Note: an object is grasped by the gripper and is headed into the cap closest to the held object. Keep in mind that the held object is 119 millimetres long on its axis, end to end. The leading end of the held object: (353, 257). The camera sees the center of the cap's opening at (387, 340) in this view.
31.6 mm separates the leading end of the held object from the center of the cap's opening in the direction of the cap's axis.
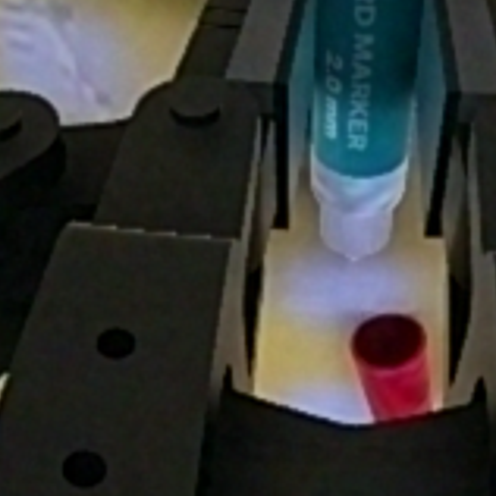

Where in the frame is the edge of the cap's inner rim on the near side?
(393, 365)

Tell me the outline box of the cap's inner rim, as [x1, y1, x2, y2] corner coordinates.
[355, 316, 420, 366]

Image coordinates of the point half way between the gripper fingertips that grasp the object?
(368, 26)

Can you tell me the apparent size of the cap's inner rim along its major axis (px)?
65 px

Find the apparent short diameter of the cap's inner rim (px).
50 px

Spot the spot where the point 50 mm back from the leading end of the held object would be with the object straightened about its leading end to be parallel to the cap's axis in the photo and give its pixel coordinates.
(303, 30)

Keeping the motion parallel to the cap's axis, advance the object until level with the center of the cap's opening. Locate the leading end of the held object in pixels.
(376, 351)

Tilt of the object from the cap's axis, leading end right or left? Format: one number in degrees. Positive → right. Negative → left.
-10.5

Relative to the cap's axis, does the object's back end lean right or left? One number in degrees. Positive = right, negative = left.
10.5

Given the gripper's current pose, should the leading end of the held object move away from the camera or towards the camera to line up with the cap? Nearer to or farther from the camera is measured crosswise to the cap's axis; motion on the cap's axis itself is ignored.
away

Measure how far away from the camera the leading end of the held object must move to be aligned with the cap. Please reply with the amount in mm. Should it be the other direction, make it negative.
2.2

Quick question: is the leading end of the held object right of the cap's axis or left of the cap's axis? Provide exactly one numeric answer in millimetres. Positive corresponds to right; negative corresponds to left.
-2.9

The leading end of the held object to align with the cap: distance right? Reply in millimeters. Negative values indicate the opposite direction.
2.9
